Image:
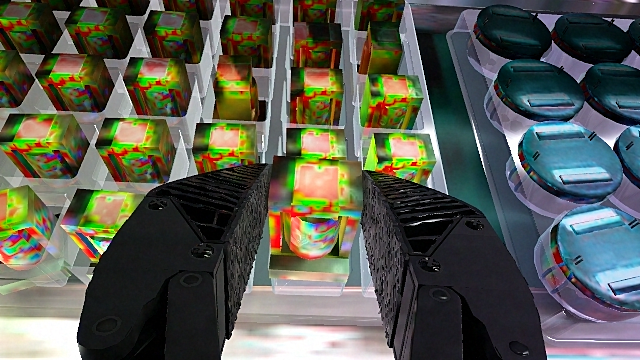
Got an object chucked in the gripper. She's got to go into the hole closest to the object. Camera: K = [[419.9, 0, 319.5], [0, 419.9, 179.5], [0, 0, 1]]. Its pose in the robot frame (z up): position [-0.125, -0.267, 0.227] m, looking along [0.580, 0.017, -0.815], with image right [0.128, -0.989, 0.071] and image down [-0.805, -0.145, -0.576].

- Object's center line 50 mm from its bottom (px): (316, 183)
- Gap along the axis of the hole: 18.5 mm
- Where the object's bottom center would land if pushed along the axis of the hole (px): (307, 264)
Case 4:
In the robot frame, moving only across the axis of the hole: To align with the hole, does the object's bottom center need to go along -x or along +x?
+x
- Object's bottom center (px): (309, 247)
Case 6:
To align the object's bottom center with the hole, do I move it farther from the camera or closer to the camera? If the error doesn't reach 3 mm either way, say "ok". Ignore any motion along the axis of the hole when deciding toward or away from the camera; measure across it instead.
Farther
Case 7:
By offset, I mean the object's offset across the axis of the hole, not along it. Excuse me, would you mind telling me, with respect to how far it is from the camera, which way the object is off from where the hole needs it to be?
Too near the camera
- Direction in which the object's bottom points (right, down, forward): [-0.07, 0.58, 0.81]
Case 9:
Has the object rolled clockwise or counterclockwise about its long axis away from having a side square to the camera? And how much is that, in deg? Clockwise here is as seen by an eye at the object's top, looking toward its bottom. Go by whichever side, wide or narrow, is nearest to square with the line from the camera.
Counterclockwise, 3 degrees
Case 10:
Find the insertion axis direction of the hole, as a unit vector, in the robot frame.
[0.00, 0.00, -1.00]
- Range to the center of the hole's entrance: 21.4 cm
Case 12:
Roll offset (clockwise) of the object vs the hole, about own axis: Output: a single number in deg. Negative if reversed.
1
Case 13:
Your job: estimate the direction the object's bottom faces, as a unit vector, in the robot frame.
[0.00, 0.00, -1.00]
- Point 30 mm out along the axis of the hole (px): (314, 205)
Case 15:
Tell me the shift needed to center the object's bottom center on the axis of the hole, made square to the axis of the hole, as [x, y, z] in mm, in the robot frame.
[14.9, 0.3, 0.0]
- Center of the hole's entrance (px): (311, 237)
